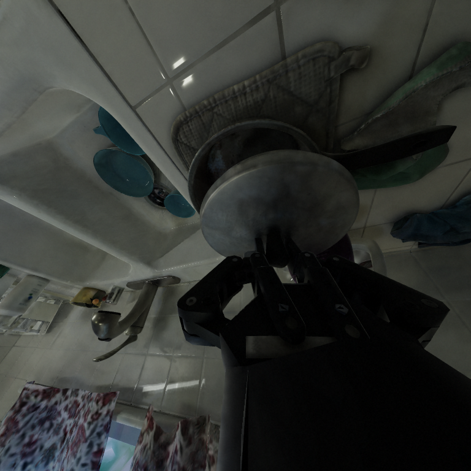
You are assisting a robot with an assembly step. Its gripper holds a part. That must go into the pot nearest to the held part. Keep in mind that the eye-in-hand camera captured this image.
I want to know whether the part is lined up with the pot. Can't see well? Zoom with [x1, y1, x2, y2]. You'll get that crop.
[90, 20, 370, 300]
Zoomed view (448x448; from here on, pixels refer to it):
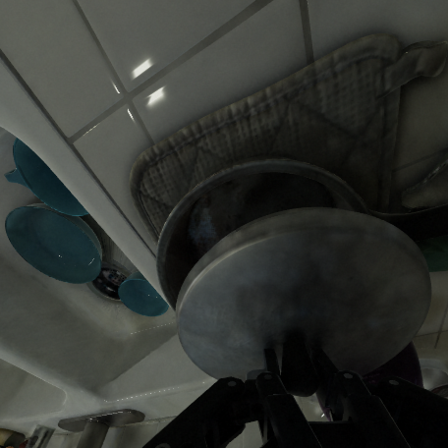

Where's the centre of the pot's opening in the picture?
(263, 284)

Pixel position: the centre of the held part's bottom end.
(289, 315)

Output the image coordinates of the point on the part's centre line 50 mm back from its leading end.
(299, 375)

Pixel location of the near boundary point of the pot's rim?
(248, 171)

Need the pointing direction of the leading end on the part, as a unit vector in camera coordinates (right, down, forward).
[0.02, -0.79, 0.61]

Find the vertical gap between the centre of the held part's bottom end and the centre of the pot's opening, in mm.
31 mm

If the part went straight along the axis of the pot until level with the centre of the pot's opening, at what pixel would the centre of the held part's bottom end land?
(285, 287)

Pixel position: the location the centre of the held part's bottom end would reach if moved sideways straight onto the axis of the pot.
(265, 311)

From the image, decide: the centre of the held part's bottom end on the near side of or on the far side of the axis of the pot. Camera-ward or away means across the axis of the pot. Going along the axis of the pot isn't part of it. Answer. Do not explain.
Far side

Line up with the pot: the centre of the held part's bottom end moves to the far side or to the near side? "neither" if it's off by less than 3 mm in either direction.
Near side

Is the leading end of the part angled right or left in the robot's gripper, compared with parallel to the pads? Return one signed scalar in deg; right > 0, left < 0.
0

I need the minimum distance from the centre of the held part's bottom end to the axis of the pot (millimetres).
18 mm
